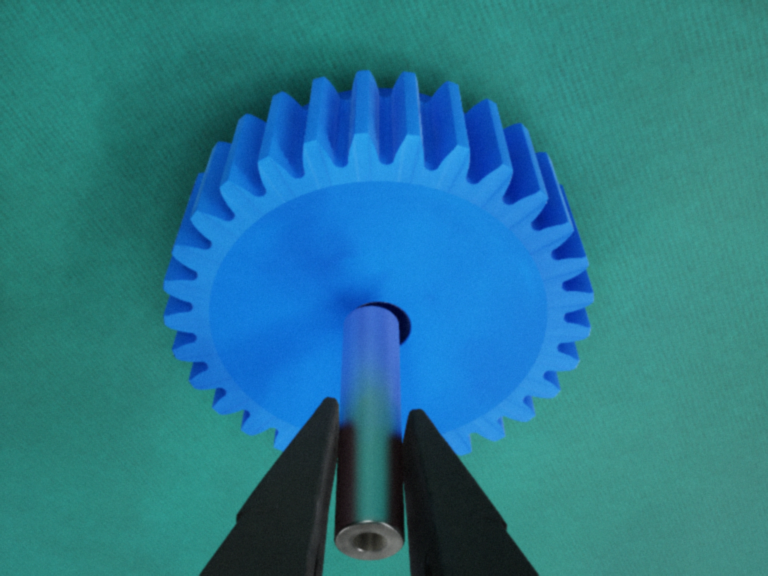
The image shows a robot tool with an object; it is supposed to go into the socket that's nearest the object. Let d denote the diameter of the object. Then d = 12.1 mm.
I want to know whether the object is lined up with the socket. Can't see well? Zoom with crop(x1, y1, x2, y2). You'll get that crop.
crop(240, 190, 530, 480)
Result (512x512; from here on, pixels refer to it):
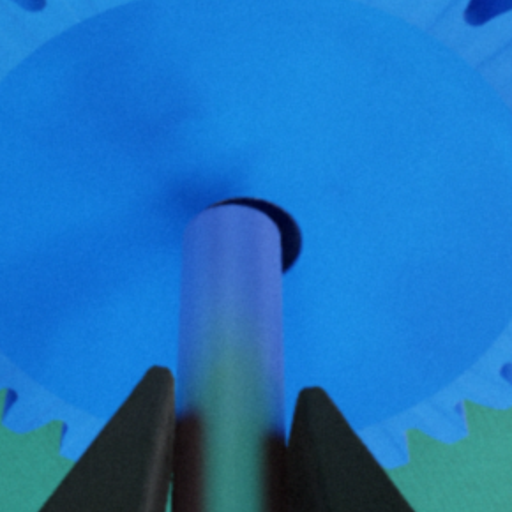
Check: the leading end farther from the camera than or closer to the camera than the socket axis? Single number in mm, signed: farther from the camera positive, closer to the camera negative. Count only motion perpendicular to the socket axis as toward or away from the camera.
-6.4
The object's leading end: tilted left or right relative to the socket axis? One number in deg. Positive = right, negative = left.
-0.1
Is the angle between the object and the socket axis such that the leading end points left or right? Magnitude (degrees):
left, 0.1°
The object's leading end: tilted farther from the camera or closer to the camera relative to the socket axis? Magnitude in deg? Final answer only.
closer, 4.4°
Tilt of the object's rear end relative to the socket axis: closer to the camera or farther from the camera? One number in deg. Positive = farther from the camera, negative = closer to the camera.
4.4
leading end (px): (231, 238)
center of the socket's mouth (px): (244, 243)
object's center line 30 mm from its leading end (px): (230, 431)
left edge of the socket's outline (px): (190, 242)
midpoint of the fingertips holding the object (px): (229, 467)
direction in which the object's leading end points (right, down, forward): [-0.01, -0.66, 0.75]
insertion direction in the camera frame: [0.00, -0.60, 0.80]
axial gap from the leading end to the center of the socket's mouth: 6.8 mm
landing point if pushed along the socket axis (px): (231, 204)
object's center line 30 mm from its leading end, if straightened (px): (229, 417)
